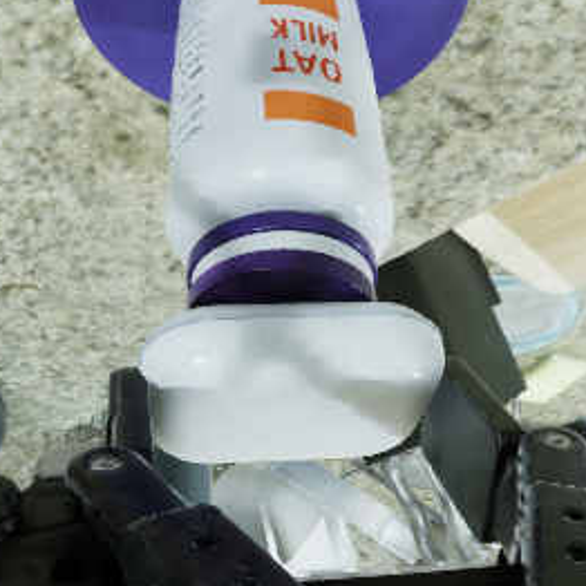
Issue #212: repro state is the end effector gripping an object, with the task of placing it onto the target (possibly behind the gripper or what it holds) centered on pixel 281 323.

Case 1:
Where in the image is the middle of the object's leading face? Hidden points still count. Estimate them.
(284, 348)
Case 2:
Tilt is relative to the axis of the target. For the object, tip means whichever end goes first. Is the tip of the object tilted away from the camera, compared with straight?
Yes
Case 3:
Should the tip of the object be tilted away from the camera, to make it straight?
No
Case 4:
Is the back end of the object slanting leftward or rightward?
It slants rightward.
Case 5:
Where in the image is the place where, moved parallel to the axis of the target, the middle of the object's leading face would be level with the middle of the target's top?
(284, 335)
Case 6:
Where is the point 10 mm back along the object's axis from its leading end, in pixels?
(290, 390)
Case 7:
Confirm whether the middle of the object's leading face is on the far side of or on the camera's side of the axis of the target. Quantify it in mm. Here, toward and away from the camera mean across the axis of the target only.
5 mm to the far side
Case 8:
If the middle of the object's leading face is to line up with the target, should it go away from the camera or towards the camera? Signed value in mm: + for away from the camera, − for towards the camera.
-5
